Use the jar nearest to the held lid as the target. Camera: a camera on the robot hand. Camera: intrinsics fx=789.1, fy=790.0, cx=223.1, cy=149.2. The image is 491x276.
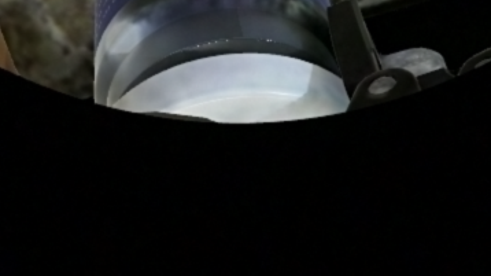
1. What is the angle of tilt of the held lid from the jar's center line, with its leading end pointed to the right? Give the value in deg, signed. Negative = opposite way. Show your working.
Leading end at (233, 161)
10 mm back along its center line: (238, 194)
If it were straight, that would be at (238, 192)
The difference has a component of 0.6 px to the left
At about 4.49 px/mm, that's 0.6 / 4.49 = 0.1 mm
Its tail end leans asin(0.1 / 10) = 1° that way, so its leading end points to the right
So: 1
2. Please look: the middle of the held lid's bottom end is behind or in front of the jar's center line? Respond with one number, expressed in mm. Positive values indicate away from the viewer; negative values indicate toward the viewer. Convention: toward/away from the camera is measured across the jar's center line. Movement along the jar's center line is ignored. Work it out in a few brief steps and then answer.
Leading end at (233, 161), jar at (231, 140)
Gap along the axis ≈ 6.3 mm
Pushed straight on, it lands at (230, 142)
Its miss has a component of 1.8 px away from the viewer
Scale that way ≈ 3.08 px/mm
Offset = 1.8 / 3.08 = 0.6 mm
So: 0.6
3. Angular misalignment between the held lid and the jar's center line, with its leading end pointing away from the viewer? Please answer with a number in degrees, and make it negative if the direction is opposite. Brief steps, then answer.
If it were straight, the held lid would be seen about 45° from end-on
It's seen about 49° from end-on
Its tail end leans 49 - 45 = 4° away from the viewer, so its leading end points toward the viewer
So: -4
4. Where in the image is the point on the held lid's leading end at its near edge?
(214, 53)
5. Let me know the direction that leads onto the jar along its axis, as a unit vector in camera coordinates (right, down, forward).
[-0.11, -0.68, 0.72]
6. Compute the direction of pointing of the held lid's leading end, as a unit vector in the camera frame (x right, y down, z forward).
[-0.11, -0.73, 0.67]
